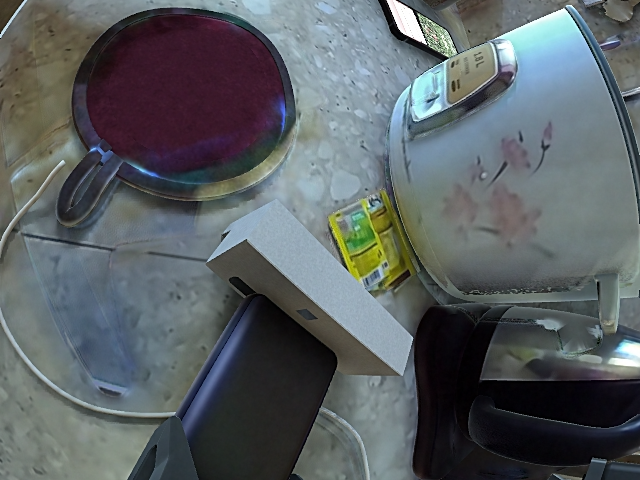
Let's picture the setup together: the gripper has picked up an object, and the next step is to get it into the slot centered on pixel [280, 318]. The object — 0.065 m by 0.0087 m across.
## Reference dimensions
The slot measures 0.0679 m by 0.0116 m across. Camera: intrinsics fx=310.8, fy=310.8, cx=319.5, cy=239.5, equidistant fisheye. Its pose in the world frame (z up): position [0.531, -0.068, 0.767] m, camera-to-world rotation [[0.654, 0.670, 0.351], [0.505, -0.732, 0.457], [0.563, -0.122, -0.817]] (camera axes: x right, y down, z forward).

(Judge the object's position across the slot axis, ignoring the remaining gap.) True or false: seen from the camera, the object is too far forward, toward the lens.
True
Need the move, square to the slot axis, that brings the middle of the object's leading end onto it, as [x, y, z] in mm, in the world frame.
[-7.5, -1.6, -7.5]
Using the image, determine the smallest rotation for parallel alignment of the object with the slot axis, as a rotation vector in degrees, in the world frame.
[1, 0, 0]
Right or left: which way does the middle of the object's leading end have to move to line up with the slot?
Left
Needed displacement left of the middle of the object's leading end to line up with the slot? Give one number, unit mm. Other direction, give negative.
10
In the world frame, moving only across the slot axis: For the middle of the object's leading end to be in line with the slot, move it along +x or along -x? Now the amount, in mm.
7 mm -x
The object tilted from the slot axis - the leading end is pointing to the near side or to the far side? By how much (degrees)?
1° to the far side
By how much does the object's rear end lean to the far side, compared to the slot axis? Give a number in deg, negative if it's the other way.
-1
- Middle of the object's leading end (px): (298, 325)
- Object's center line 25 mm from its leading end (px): (278, 367)
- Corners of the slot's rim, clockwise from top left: (226, 279), (236, 275), (329, 351), (316, 351)
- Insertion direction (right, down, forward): [0.38, -0.69, 0.62]
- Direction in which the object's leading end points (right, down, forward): [0.36, -0.69, 0.63]
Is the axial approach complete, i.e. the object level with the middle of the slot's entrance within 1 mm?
Yes
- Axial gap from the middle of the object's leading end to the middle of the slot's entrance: 0 mm
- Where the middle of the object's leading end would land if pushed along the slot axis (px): (298, 325)
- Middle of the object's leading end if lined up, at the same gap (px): (280, 318)
